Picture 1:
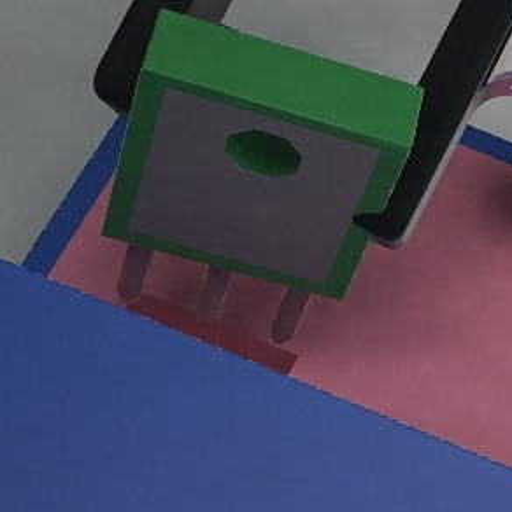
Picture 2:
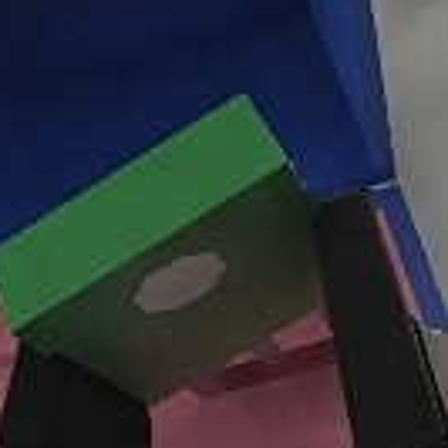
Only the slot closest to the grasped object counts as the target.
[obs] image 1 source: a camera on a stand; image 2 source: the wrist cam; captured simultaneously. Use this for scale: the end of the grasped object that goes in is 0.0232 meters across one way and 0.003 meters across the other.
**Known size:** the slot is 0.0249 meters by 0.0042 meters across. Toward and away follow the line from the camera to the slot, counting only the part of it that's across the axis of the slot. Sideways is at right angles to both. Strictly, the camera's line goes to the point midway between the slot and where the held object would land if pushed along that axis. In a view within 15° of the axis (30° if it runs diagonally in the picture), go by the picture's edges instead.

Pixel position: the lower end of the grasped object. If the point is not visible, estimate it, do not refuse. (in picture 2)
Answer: [278, 358]

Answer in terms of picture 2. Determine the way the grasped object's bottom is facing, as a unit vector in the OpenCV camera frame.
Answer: [0.28, 0.45, 0.85]

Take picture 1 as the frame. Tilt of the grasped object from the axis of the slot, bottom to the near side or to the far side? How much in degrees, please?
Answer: Near side, 1 degree

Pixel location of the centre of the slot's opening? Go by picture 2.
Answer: [279, 365]

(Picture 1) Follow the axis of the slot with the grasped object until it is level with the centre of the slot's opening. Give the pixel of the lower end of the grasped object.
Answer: [202, 331]

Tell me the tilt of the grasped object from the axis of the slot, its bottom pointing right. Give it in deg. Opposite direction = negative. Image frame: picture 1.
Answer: -9

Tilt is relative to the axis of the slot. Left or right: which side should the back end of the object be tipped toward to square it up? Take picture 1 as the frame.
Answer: Left

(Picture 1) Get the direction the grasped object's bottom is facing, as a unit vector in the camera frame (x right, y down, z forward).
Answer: [-0.36, 0.52, 0.77]

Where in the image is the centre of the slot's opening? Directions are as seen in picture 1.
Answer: [205, 332]

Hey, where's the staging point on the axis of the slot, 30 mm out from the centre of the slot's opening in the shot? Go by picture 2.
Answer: [241, 276]

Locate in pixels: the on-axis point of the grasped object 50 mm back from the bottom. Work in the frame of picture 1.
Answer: [279, 98]

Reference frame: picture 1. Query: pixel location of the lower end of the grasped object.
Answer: [203, 320]

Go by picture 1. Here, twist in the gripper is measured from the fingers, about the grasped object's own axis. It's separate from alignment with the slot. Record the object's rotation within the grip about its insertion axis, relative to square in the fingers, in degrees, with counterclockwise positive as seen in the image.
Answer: +14°

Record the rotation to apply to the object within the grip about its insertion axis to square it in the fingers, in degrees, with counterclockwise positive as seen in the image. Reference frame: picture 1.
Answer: -14°

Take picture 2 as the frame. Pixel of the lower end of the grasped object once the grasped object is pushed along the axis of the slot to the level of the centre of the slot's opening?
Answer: [281, 364]

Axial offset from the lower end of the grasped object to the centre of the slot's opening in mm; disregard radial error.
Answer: 2.8 mm

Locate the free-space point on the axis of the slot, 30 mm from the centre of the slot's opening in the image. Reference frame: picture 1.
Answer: [207, 210]

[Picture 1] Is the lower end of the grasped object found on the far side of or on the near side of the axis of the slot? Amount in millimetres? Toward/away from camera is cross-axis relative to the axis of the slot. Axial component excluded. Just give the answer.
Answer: Far side, 0.1 mm

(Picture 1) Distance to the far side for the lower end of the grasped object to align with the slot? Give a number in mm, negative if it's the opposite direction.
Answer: -0.1

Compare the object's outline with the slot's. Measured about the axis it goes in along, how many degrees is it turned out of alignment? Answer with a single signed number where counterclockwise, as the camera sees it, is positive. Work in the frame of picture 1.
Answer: +13 degrees

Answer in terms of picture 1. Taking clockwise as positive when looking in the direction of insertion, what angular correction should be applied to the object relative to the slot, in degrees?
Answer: 13°

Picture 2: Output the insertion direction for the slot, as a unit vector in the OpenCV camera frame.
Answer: [0.17, 0.56, 0.81]

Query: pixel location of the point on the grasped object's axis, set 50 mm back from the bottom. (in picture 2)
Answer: [142, 228]
